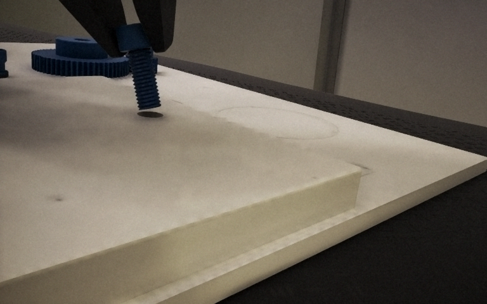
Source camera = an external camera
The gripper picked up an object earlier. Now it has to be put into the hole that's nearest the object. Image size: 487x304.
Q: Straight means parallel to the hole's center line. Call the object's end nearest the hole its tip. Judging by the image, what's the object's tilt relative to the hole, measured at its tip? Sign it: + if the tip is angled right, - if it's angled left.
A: 14°

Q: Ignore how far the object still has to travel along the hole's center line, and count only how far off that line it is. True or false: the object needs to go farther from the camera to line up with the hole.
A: True

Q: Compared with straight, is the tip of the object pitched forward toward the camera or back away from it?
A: The tip is pitched forward toward the camera.
